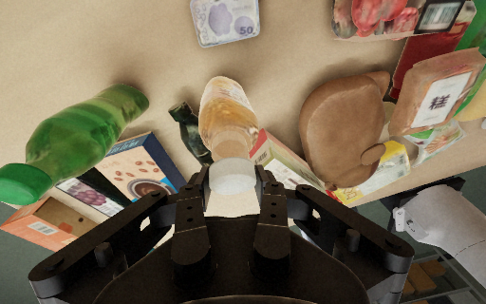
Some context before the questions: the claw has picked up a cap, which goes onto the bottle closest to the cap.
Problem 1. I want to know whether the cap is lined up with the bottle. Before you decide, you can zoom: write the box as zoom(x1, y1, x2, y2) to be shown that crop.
zoom(180, 110, 280, 210)
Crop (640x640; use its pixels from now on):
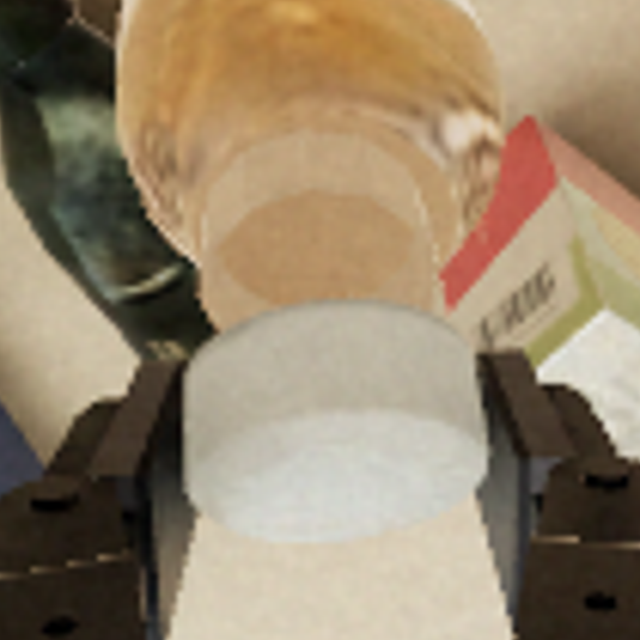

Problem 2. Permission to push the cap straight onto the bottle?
No. Swing the cap's rear end 21 deg toward the viewer, pivoting on its leading end. Shift the cap 8.5 mm toward the viewer. Then guide it straight on.
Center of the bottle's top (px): (320, 284)
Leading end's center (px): (329, 373)
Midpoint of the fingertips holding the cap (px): (336, 436)
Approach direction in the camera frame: [-0.11, -0.58, 0.81]
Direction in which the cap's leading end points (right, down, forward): [-0.12, -0.83, 0.55]
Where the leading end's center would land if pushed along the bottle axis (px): (326, 331)
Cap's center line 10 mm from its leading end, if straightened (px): (334, 424)
